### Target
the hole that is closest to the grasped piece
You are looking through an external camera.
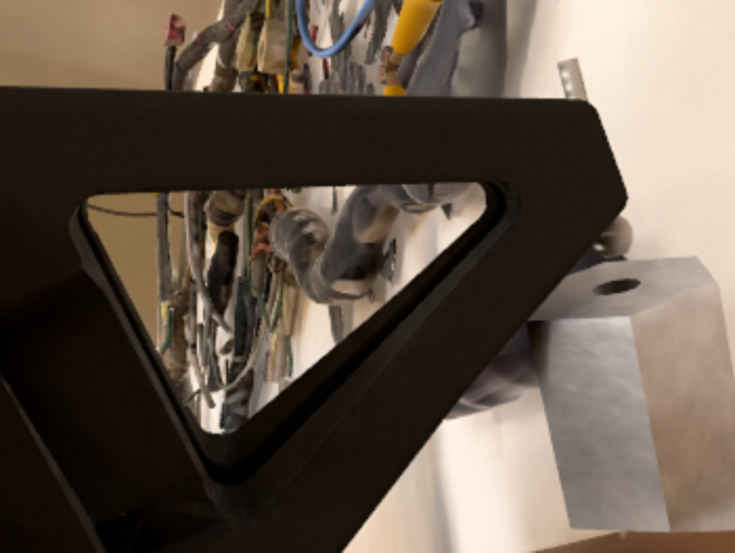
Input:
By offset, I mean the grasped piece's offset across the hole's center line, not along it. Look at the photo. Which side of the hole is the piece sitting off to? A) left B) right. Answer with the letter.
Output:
B

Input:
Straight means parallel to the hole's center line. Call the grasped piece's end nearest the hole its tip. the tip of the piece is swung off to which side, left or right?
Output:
right

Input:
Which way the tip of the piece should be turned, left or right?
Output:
It should be turned to the left.

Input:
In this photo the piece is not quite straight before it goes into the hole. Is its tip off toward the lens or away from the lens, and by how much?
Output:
Toward the lens, 5°

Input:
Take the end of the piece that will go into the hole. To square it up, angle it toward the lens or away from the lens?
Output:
Away from the lens

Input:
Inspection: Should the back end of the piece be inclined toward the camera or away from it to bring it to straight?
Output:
The back end should be inclined 5° toward the camera.
